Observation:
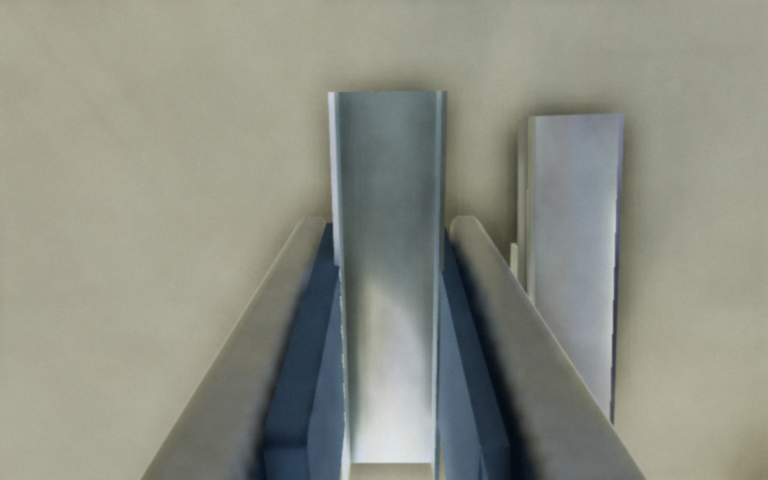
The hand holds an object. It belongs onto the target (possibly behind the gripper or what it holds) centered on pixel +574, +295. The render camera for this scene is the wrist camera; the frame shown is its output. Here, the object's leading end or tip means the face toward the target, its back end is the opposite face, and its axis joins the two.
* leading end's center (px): (389, 293)
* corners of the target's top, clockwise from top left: (527, 114), (627, 111), (616, 460), (525, 463)
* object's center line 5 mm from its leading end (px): (389, 309)
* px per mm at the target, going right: 7.3
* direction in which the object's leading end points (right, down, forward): [0.00, -0.27, 0.96]
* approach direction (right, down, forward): [0.01, -0.14, 0.99]
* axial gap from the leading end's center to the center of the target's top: 4 mm
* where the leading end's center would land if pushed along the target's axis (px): (389, 286)
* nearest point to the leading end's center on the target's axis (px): (585, 303)
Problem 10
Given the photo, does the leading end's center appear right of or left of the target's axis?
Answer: left
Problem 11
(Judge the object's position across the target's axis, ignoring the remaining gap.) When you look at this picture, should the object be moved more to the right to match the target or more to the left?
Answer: right
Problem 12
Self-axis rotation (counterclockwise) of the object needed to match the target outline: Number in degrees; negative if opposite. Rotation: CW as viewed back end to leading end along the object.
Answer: 1.3
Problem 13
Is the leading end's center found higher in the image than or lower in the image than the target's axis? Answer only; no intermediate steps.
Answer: higher
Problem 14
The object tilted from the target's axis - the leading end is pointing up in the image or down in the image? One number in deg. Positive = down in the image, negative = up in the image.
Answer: -7.5
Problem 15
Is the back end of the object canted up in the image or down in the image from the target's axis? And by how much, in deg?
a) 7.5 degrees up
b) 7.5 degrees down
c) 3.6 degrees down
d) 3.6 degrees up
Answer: b
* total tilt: 7.5 degrees
